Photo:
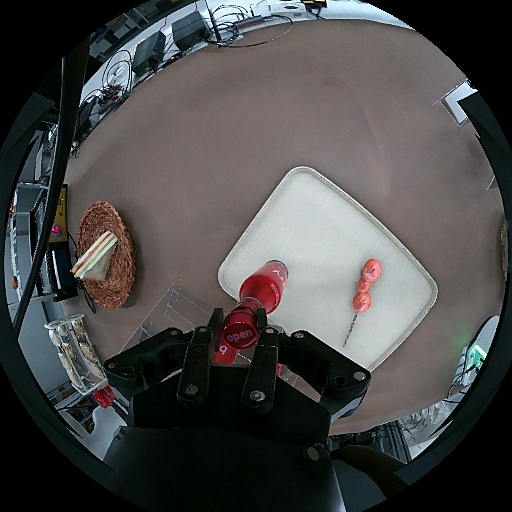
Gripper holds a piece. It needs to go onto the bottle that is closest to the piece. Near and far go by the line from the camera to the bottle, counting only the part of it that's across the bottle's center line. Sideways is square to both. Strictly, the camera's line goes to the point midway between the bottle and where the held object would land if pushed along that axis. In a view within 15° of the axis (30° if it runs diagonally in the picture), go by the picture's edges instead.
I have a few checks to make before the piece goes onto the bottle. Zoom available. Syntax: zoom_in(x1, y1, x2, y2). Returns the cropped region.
zoom_in(190, 270, 290, 370)
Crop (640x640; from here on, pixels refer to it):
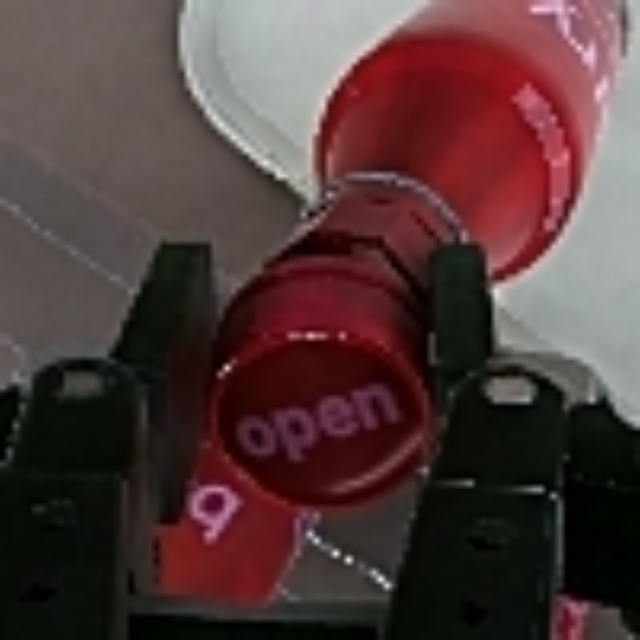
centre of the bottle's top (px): (342, 309)
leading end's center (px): (326, 355)
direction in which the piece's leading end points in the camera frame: [-0.02, -0.16, 0.99]
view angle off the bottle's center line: 30.6°
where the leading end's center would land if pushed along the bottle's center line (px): (336, 341)
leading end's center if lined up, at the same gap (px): (333, 323)
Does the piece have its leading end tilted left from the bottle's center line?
yes
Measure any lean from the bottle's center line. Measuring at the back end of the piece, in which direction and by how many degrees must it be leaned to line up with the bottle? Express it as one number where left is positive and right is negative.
+13.9°
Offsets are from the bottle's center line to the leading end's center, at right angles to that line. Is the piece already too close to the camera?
No
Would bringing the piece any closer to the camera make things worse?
No
